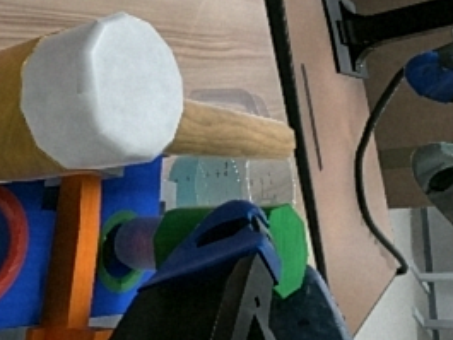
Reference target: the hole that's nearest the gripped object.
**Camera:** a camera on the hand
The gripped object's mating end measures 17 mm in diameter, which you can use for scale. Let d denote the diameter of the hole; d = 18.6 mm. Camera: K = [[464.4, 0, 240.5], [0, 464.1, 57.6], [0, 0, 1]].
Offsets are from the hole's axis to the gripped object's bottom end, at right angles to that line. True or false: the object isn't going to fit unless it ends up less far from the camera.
False

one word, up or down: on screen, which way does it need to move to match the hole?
down

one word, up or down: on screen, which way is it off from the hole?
up

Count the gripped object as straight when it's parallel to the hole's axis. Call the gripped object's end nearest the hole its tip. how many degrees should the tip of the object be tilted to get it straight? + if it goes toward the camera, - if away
+8°

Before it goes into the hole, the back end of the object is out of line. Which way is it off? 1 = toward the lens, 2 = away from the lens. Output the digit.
1

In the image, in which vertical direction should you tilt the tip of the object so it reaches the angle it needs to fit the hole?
Down

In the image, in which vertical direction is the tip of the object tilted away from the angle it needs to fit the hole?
Up
